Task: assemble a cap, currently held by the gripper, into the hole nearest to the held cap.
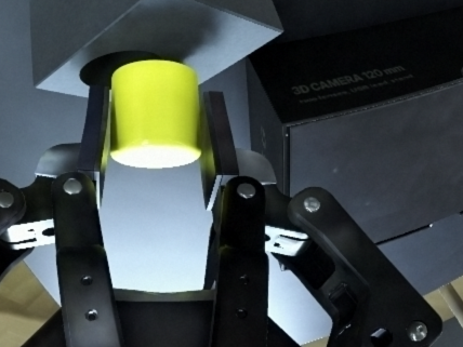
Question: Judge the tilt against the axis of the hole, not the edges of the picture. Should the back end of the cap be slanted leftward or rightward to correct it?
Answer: It should be slanted rightward.
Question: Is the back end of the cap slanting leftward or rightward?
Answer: It slants leftward.
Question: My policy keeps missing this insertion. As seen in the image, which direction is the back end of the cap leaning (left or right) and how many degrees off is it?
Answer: Left, 10 degrees
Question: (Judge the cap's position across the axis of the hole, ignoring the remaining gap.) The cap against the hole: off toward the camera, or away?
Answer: toward the camera
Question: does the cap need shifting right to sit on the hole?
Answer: no
